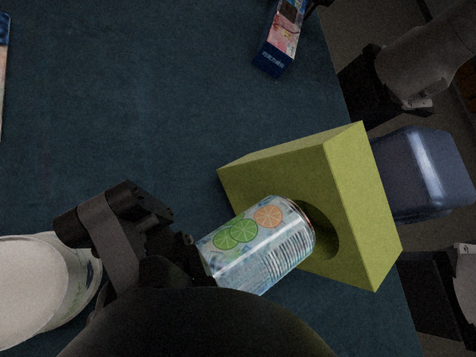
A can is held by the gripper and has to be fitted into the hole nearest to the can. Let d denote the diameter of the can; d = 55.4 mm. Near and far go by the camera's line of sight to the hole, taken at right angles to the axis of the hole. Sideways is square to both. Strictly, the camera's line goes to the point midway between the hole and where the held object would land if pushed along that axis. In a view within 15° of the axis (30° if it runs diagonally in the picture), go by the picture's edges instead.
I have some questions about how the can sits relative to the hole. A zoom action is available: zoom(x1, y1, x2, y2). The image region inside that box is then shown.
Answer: zoom(140, 80, 360, 300)
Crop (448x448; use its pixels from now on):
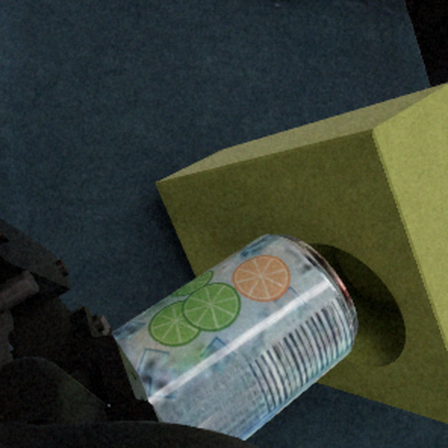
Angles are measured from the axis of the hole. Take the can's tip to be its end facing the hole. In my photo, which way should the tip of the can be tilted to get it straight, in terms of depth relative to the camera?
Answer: Away from the camera
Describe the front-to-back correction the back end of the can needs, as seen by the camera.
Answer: Leaning toward the camera
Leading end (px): x=309, y=287
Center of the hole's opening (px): x=338, y=305
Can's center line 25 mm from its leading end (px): x=262, y=322
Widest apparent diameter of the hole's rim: 149 px
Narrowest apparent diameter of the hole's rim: 87 px
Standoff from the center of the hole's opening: 8.1 mm
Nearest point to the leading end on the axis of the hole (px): x=327, y=316
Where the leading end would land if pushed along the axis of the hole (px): x=322, y=277
